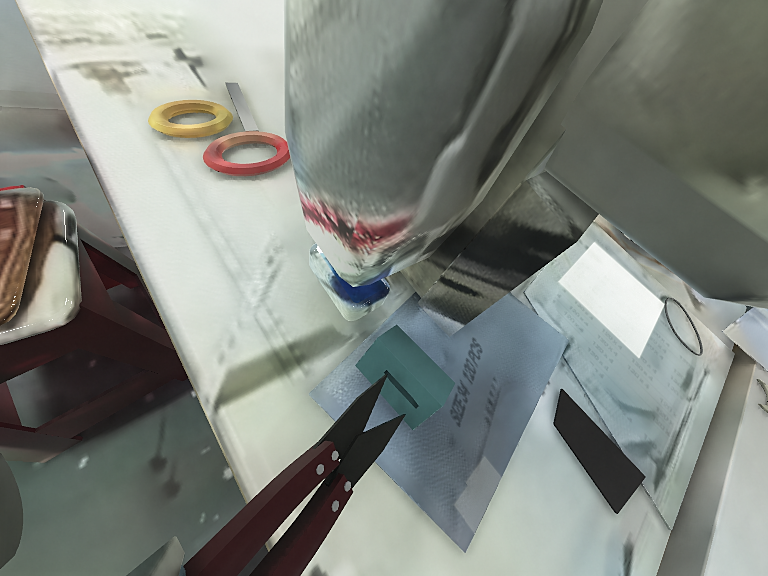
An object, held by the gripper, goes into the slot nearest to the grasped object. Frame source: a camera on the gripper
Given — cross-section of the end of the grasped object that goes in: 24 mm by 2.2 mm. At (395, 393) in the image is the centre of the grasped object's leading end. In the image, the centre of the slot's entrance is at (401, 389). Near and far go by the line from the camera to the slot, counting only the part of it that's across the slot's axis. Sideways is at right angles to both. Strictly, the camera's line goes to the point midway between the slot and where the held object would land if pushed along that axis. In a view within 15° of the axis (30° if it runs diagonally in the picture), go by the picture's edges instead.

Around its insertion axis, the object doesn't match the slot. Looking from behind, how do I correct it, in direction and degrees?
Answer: Counter-clockwise by 27°

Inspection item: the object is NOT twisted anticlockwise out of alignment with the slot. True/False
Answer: True

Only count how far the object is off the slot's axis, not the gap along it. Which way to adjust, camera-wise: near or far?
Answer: Far.

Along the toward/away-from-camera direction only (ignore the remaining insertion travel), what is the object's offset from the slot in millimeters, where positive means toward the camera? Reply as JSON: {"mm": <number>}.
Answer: {"mm": 6.9}

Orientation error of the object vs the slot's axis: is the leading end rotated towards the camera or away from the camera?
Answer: towards

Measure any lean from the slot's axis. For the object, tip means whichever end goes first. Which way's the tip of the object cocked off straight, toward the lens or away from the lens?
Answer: Toward

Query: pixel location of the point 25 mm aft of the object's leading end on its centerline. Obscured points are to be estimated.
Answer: (365, 429)

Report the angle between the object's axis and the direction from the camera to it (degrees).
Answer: 49

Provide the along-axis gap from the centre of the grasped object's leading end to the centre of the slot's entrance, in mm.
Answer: 12.9

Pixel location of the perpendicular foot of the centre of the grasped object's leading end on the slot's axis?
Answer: (389, 402)

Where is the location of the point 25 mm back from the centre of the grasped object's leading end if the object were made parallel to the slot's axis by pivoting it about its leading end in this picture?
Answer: (368, 426)

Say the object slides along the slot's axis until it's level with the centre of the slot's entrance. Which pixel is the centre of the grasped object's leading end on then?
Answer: (406, 381)
